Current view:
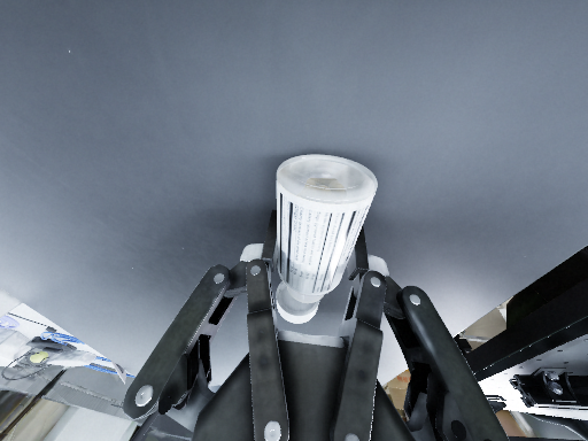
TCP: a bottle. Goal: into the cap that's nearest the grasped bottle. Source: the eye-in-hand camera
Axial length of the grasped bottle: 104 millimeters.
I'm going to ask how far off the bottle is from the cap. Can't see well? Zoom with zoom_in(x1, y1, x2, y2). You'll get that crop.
zoom_in(190, 100, 430, 340)
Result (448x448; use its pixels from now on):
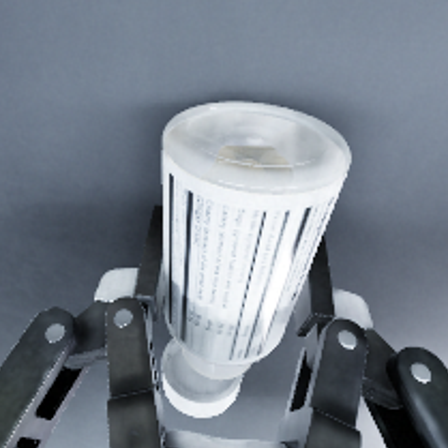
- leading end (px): [218, 342]
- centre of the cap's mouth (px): [202, 361]
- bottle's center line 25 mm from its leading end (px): [224, 310]
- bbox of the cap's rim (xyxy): [166, 331, 238, 398]
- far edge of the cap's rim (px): [207, 332]
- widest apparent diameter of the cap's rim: 72 px
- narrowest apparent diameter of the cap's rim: 65 px
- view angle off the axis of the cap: 32 degrees
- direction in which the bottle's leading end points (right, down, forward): [-0.05, 0.77, 0.63]
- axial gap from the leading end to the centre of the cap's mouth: 14 mm
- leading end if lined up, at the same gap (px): [204, 344]
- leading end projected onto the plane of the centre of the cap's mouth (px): [215, 359]
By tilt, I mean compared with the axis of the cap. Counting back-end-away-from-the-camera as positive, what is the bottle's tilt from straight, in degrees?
-4 degrees
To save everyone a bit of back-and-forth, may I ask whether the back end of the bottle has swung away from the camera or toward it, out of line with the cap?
Toward
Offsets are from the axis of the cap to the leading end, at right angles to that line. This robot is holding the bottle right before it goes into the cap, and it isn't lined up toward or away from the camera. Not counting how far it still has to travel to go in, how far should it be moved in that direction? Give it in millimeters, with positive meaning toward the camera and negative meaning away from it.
+2 mm
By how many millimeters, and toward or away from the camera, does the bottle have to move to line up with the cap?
2 mm toward the camera.
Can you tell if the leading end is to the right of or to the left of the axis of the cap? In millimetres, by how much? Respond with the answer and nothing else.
6 mm right
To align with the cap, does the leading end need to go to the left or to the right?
left
